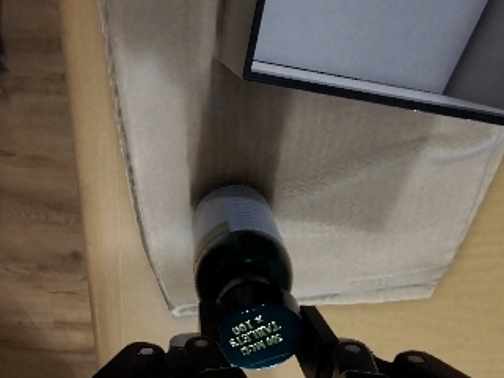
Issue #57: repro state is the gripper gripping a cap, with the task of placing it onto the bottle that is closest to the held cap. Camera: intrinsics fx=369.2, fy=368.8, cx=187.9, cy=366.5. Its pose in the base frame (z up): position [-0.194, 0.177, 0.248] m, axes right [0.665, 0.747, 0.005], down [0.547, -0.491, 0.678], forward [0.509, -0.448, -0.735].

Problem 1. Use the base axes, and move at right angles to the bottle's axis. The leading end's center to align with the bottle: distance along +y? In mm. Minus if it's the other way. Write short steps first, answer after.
Move right ≈ -1.5 mm, along [0.41, 0.91, 0.00]
Move farther from the camera ≈ -3.4 mm, along [0.91, -0.41, 0.00]
y: -1.5 × 0.91 + -3.4 × -0.41 = 0.0 mm
Answer: 0.0
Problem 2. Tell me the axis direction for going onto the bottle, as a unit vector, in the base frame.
[0.00, 0.00, -1.00]
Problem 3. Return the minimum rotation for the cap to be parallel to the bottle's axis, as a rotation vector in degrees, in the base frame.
[-5, -3, 0]
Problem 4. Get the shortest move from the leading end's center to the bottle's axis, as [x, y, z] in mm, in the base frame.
[-3.7, 0.0, 0.0]
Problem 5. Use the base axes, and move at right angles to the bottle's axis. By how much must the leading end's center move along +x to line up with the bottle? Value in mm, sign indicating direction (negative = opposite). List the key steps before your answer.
Move right ≈ -1.5 mm, along [0.41, 0.91, 0.00]
Move farther from the camera ≈ -3.4 mm, along [0.91, -0.41, 0.00]
x: -1.5 × 0.41 + -3.4 × 0.91 = -3.7 mm
Answer: -3.7
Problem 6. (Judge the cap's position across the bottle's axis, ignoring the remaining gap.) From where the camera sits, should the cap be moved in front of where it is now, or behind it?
in front
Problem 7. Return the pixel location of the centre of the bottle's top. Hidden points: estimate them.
(249, 310)
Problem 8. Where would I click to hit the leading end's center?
(255, 319)
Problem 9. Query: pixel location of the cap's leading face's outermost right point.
(299, 310)
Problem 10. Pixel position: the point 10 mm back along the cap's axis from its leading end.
(257, 334)
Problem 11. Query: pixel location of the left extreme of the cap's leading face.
(212, 328)
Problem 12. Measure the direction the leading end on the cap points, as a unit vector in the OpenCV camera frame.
[0.03, -0.75, 0.66]
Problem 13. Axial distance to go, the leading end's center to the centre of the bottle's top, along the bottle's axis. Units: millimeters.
2.8 mm
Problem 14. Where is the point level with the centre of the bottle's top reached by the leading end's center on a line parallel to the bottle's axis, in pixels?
(254, 315)
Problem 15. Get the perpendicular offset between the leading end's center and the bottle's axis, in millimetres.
3.7 mm
